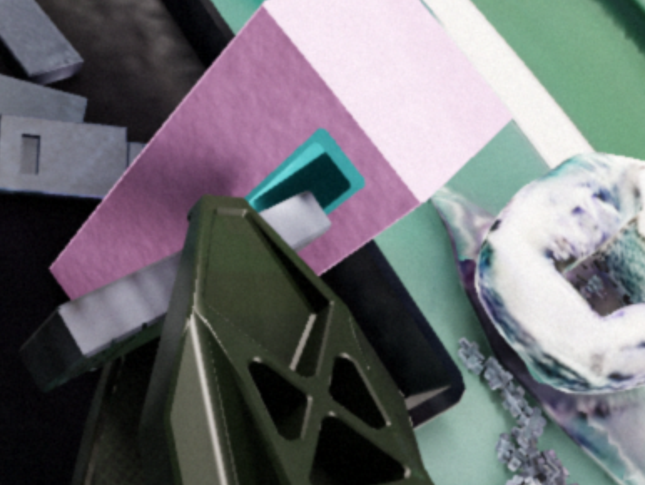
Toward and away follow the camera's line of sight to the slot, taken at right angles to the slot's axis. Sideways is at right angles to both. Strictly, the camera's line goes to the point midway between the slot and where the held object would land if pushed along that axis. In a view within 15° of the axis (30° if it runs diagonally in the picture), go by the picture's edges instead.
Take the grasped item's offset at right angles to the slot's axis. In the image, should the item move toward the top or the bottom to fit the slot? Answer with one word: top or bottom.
top
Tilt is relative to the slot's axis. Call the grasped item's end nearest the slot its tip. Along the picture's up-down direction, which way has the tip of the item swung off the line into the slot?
Downward
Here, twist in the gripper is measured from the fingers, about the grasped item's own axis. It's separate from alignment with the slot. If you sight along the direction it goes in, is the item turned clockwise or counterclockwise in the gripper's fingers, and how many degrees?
Clockwise, 5 degrees
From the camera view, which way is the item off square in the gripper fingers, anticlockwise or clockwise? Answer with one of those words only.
clockwise
